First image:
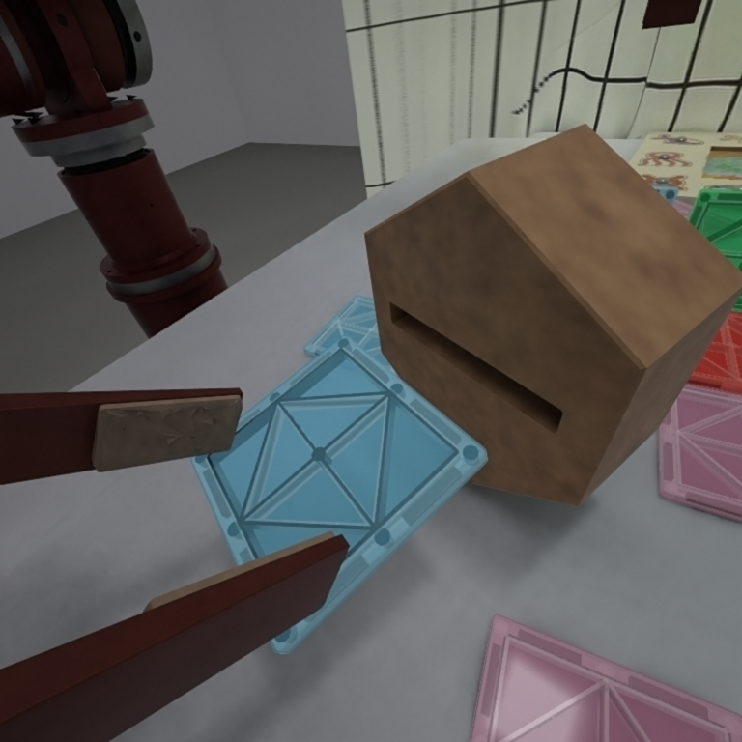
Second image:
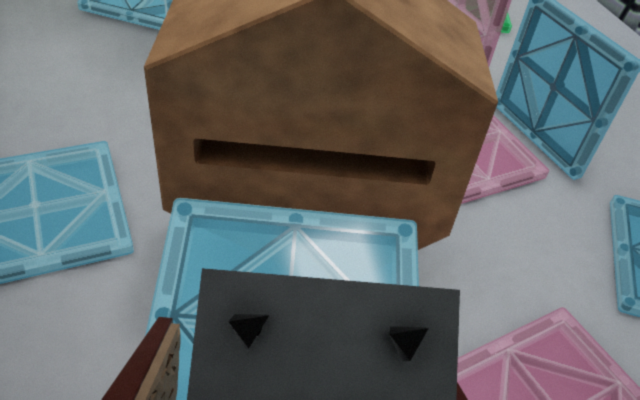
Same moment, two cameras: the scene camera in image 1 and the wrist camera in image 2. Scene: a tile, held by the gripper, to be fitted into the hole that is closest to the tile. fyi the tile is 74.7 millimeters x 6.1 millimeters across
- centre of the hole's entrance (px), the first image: (459, 357)
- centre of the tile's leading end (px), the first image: (405, 385)
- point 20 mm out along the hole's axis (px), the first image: (415, 384)
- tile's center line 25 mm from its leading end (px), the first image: (350, 433)
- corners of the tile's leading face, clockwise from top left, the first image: (345, 332), (487, 449), (488, 458), (350, 342)
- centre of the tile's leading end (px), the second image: (296, 212)
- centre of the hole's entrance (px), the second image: (314, 162)
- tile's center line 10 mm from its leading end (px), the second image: (293, 241)
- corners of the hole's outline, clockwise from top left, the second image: (193, 138), (436, 161), (429, 185), (194, 163)
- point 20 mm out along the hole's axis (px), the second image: (311, 205)
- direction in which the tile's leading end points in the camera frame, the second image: [0.06, -0.85, 0.53]
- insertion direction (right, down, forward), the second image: [0.04, -0.71, 0.71]
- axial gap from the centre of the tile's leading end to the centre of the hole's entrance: 21 mm
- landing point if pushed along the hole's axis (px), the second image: (300, 167)
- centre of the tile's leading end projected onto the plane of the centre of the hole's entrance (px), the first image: (450, 357)
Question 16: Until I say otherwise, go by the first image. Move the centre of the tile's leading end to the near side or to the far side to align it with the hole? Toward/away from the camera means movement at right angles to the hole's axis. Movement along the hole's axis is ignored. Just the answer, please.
near side
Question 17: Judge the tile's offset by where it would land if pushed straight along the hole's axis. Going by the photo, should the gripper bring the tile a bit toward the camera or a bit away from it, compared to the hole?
A bit toward the camera, 5 mm.
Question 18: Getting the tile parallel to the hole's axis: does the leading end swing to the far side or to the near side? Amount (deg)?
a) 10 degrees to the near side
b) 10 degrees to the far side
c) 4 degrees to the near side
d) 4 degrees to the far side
b
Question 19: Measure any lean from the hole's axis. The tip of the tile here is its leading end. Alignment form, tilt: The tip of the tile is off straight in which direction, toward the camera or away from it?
The tip is off straight by 10° toward the camera.
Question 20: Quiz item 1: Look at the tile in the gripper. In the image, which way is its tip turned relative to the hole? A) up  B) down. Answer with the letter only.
A
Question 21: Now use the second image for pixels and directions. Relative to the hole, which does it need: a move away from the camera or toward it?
toward
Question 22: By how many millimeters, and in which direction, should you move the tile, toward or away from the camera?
3 mm toward the camera
